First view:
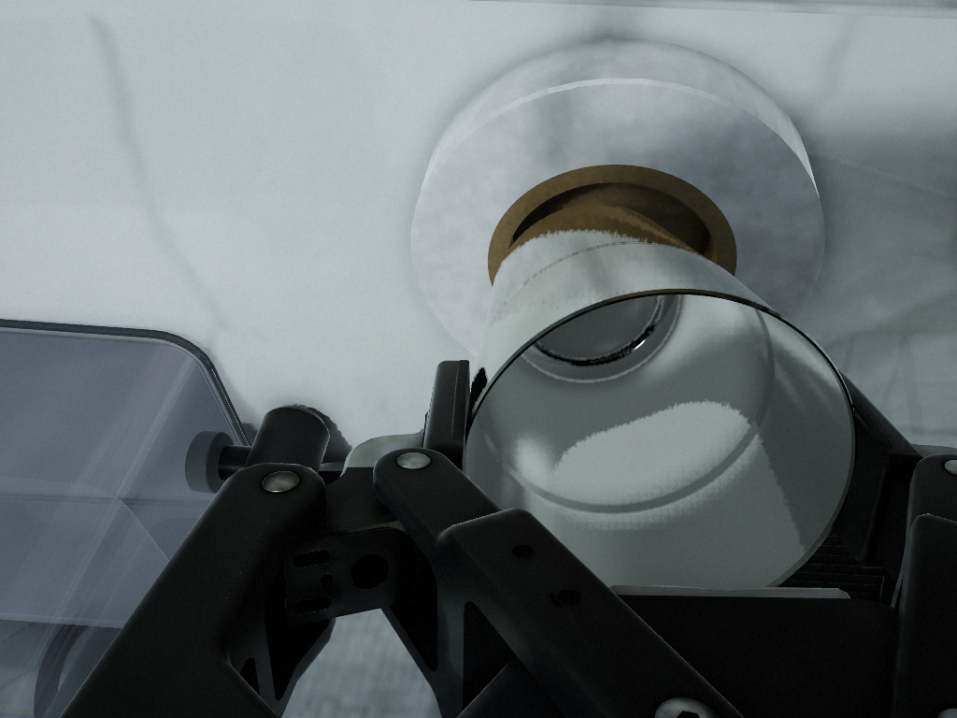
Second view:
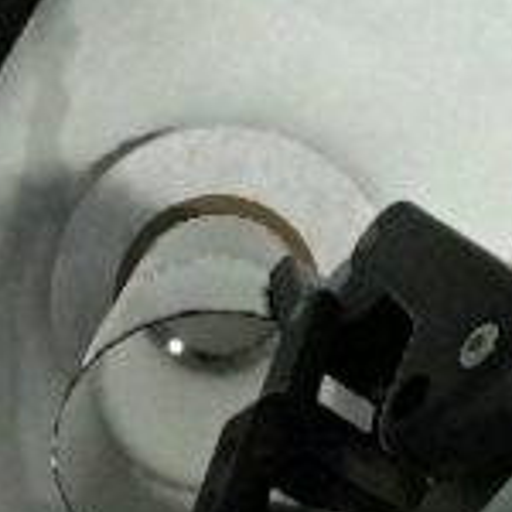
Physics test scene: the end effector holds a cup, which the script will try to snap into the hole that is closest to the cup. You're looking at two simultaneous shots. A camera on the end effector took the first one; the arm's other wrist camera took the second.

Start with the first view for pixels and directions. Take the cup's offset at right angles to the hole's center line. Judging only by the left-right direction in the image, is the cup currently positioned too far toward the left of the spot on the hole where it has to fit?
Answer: Yes
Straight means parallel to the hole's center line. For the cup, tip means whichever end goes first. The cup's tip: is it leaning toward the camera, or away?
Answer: away
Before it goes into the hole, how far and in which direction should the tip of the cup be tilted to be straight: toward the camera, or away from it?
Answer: 23.0° toward the camera
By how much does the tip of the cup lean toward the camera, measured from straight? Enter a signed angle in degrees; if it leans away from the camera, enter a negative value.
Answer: -23.0°
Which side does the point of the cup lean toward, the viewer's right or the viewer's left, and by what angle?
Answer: The viewer's left, 8.3°
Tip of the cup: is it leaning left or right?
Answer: Left.
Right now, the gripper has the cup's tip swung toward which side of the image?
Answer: Left
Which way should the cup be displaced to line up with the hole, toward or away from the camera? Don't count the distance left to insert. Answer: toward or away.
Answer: away
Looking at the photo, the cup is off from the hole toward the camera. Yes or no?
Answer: Yes
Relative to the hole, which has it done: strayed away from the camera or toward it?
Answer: toward
